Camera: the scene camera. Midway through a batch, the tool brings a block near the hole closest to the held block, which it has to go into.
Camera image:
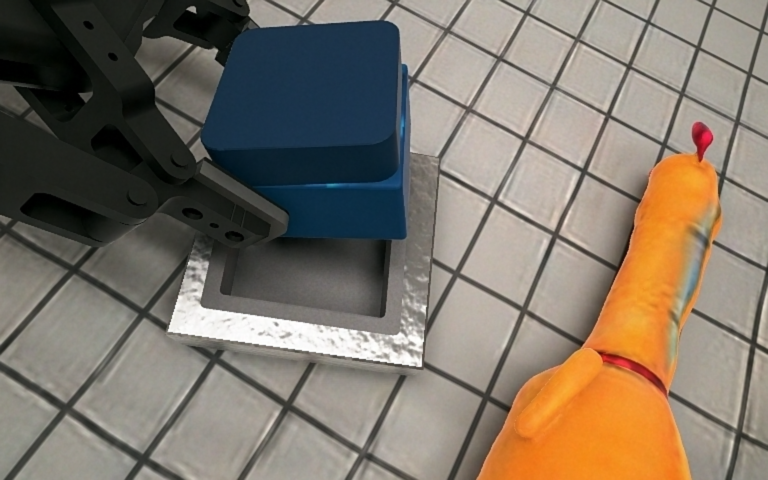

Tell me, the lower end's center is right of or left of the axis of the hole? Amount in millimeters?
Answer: right, 7.3 mm
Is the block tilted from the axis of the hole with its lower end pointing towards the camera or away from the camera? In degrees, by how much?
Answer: towards, 12 deg
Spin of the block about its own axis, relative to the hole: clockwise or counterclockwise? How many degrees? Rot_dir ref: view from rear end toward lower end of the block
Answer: counterclockwise, 1 deg
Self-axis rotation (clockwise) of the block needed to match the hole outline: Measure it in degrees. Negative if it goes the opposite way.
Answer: +1
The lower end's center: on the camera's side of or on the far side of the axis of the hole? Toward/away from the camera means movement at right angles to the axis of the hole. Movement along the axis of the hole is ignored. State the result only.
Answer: far side
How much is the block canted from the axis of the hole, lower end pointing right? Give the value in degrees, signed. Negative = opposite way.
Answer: +12
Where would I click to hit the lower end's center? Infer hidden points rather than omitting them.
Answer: (332, 174)
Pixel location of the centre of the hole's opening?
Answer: (313, 229)
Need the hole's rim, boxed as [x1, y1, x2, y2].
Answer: [211, 149, 401, 318]
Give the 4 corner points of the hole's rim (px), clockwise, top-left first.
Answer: (250, 149), (401, 175), (384, 318), (211, 292)
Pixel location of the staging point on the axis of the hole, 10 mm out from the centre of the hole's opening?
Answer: (313, 219)
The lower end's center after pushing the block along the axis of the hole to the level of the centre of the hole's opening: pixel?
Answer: (331, 191)
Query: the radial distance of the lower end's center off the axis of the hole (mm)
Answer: 20.3 mm
